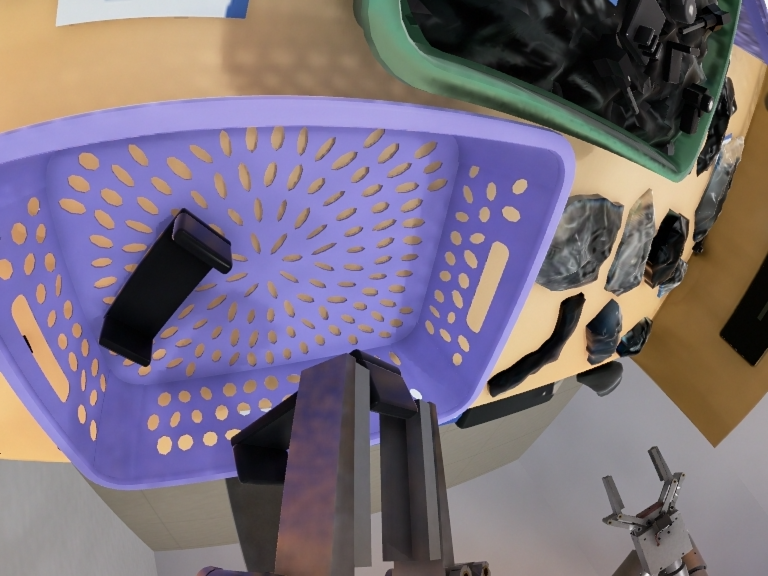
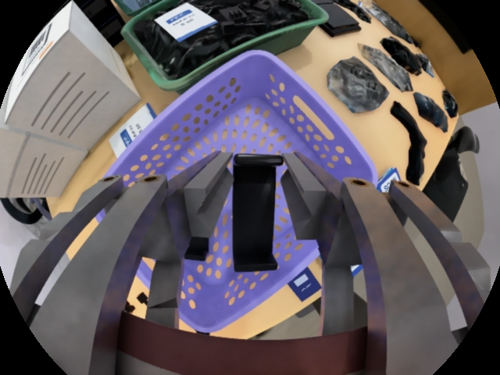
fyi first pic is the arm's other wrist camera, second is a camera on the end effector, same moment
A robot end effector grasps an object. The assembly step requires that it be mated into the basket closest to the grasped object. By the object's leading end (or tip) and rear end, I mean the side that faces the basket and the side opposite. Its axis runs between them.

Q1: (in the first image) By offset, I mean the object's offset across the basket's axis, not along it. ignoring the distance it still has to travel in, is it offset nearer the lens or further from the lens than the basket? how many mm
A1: further from the lens, 23.5 mm
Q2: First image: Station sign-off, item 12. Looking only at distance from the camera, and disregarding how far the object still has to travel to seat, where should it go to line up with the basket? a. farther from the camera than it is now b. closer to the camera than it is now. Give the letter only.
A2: b
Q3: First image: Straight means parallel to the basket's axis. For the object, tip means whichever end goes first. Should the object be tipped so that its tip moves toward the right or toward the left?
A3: Its tip should move toward the left.
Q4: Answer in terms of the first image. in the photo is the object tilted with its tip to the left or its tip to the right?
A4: right
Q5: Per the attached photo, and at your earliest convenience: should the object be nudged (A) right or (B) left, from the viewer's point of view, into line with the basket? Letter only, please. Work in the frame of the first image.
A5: B
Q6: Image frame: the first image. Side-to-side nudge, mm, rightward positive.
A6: -1.3 mm
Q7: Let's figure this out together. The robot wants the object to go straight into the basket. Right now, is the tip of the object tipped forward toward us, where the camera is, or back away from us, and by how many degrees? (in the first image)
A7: Forward toward us, 8 degrees.
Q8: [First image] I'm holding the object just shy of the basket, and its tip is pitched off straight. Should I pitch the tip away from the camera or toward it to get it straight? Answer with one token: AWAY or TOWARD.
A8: AWAY
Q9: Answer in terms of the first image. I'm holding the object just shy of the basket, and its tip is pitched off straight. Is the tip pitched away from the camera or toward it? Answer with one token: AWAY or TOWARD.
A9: TOWARD
